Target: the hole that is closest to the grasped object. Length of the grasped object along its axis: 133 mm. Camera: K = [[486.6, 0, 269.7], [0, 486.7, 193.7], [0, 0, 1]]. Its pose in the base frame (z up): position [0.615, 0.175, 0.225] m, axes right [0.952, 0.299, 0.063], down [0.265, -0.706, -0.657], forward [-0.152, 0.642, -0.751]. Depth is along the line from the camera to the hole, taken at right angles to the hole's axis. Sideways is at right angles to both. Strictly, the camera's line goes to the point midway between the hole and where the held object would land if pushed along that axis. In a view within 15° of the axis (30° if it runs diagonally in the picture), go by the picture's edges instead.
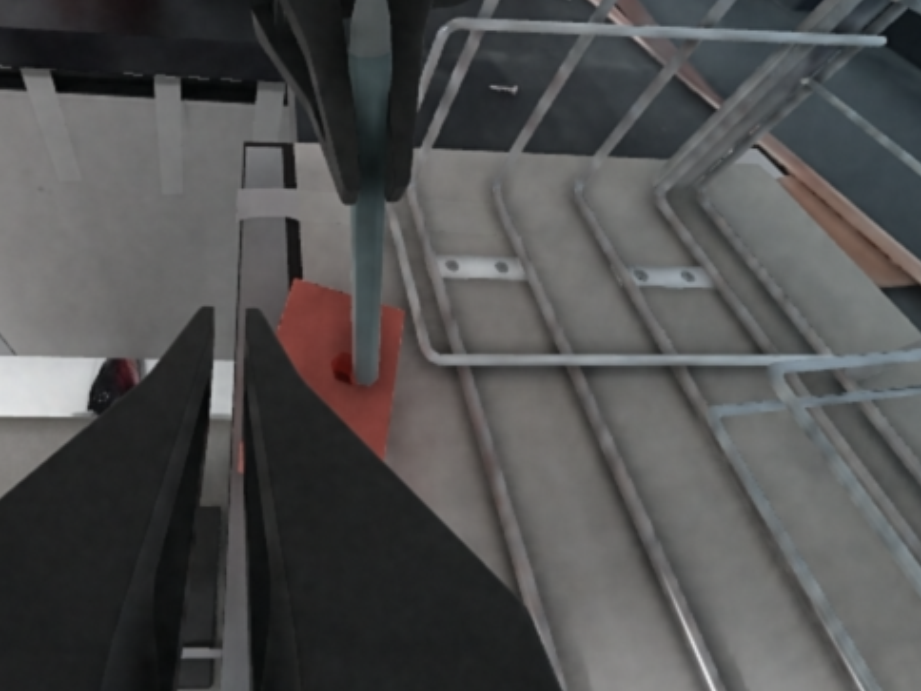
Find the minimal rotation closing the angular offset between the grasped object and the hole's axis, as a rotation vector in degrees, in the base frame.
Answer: [9, 13, 0]

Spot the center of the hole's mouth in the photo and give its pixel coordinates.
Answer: [346, 367]

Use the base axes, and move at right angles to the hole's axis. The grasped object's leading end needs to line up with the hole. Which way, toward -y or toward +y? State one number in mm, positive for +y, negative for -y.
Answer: 2.1

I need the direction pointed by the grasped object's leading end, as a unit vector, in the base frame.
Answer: [0.22, -0.15, -0.96]

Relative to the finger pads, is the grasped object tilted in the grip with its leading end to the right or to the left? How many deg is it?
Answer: 0°

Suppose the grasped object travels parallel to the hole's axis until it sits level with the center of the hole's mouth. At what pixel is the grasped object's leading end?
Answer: [363, 379]

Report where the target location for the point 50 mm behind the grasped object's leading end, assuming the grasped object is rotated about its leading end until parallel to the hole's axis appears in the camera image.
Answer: [404, 304]

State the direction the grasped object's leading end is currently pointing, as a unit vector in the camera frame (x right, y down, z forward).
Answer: [0.11, 0.80, 0.59]

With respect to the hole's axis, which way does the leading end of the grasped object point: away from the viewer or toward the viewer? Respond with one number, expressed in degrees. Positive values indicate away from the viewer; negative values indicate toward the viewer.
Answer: -6

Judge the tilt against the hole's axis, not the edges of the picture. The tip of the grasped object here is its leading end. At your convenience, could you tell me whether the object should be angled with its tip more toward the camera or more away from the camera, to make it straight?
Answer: Away

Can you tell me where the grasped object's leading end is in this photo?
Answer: [365, 375]

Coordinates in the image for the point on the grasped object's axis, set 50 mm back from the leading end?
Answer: [366, 272]

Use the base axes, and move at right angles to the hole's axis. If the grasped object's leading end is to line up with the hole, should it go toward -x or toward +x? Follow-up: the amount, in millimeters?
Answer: -x, 6.2 mm

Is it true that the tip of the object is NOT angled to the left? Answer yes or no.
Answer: yes

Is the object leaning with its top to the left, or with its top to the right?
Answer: Top to the left

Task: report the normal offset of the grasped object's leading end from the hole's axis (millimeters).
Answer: 6.6 mm
